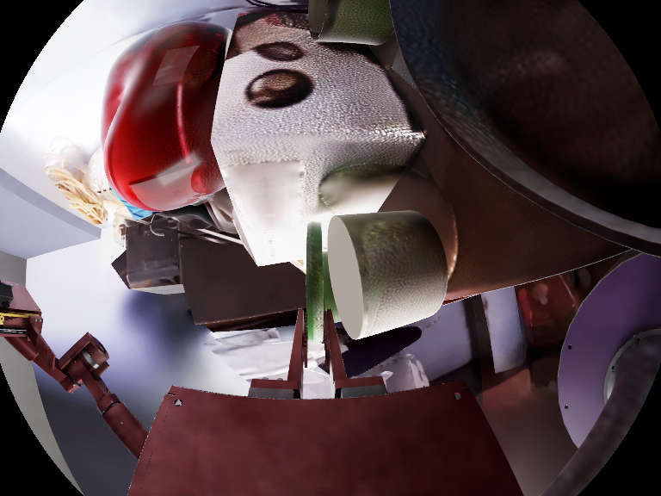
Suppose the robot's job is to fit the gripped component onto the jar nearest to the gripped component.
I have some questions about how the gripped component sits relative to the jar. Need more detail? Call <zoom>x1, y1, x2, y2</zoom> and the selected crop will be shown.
<zoom>220, 200, 440, 420</zoom>
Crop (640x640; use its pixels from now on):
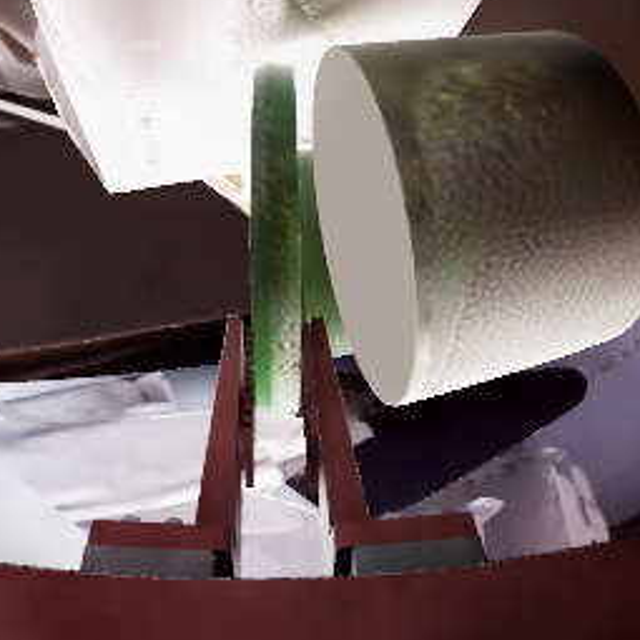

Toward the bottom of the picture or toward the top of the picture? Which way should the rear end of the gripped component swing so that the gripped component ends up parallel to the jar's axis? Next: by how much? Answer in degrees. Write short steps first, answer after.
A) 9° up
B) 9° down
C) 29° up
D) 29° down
Leading end at (294, 239)
10 mm back along its center line: (264, 239)
If it were straight, that would be at (265, 243)
The difference has a component of 4.4 px toward the top of the picture
At about 2.9 px/mm, that's 4.4 / 2.9 = 1.5 mm
Its rear end leans asin(1.5 / 10) = 9° that way, so its leading end points toward the bottom of the picture
So: B

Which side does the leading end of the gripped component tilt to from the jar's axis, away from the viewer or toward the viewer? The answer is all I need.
Toward
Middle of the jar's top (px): (353, 227)
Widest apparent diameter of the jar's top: 367 px
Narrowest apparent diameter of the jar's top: 88 px
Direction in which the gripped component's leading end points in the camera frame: [1.00, -0.01, 0.07]
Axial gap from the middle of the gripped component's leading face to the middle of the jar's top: 14.4 mm
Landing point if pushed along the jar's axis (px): (334, 232)
